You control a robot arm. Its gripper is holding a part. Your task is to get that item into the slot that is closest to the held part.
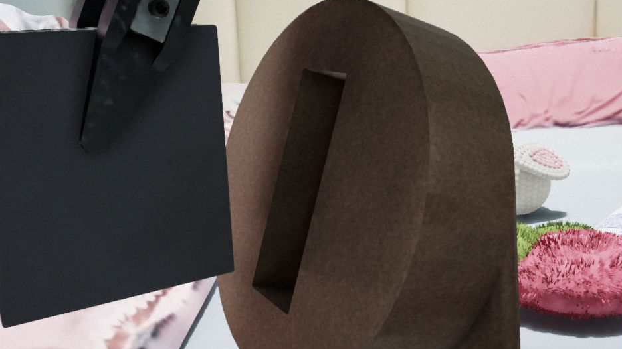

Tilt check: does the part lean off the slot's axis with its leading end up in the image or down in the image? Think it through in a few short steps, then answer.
Leading end at (210, 147)
50 mm back along its center line: (50, 169)
If it were straight, that would be at (51, 116)
The difference has a component of 53.2 px down in the image
At about 3.41 px/mm, that's 53.2 / 3.41 = 15.6 mm
Its tail end leans asin(15.6 / 50) = 18° that way, so its leading end points up in the image
Answer: Up

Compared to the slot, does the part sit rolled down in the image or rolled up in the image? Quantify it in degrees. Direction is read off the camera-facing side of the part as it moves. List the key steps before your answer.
Across its leading end, its midline runs from (201, 23) to (219, 259)
Matched to the slot, that would run from (200, 23) to (219, 259)
So it's rolled about 0°
Answer: 0°

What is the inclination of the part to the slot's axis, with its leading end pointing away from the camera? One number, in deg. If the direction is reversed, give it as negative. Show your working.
If it were straight, the part would be seen about 67° from end-on
It's seen about 69° from end-on
Its tail end leans 69 - 67 = 2° away from the camera, so its leading end points towards the camera
Answer: -2

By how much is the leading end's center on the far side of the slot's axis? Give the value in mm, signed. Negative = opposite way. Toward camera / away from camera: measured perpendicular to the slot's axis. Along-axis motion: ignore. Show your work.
Leading end at (210, 147), slot at (296, 187)
Gap along the axis ≈ 27.4 mm
Pushed straight in, it lands at (281, 161)
Its miss has a component of 18.5 px away from the camera
Scale that way ≈ 1.42 px/mm
Offset = 18.5 / 1.42 = 13.0 mm
Answer: +13.0

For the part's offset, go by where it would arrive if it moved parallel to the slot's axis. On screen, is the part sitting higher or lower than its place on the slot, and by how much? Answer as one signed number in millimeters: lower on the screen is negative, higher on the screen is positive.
+7.9 mm
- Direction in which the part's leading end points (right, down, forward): [0.84, -0.16, 0.51]
